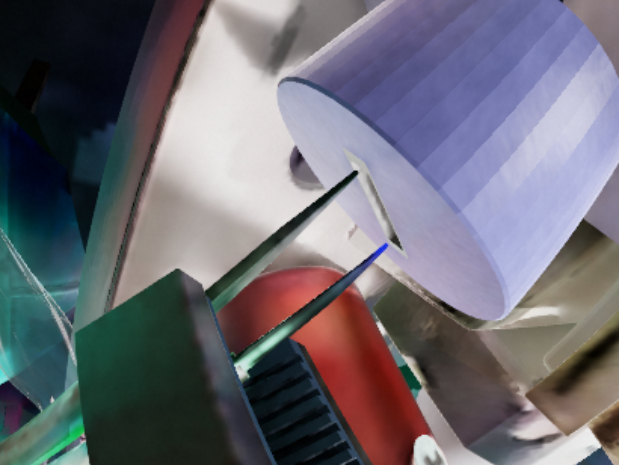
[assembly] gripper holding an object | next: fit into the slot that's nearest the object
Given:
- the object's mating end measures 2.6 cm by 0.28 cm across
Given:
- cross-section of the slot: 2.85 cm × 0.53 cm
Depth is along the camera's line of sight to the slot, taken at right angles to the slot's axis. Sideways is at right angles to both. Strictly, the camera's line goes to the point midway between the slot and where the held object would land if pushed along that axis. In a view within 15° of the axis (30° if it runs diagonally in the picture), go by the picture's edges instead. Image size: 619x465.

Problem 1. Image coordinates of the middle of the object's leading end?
x=377, y=209

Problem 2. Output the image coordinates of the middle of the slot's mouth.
x=379, y=210

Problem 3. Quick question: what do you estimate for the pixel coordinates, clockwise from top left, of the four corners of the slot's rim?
x=349, y=159, x=368, y=173, x=404, y=251, x=388, y=239

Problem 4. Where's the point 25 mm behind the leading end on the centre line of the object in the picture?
x=275, y=299

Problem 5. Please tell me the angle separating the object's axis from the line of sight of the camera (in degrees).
78.4

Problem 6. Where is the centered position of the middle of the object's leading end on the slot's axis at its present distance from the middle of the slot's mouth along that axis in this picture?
x=375, y=215

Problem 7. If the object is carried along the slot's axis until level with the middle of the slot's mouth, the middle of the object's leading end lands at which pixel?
x=381, y=204

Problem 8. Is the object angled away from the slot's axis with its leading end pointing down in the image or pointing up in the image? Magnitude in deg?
0.3° up

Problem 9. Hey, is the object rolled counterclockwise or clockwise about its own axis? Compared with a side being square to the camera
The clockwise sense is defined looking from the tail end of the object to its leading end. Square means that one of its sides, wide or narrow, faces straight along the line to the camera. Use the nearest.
Counterclockwise

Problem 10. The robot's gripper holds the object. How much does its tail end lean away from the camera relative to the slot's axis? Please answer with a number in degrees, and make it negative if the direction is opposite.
1.3

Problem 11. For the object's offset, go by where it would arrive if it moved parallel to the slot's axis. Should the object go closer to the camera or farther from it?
Farther

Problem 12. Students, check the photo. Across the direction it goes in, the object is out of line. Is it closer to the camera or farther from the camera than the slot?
Closer
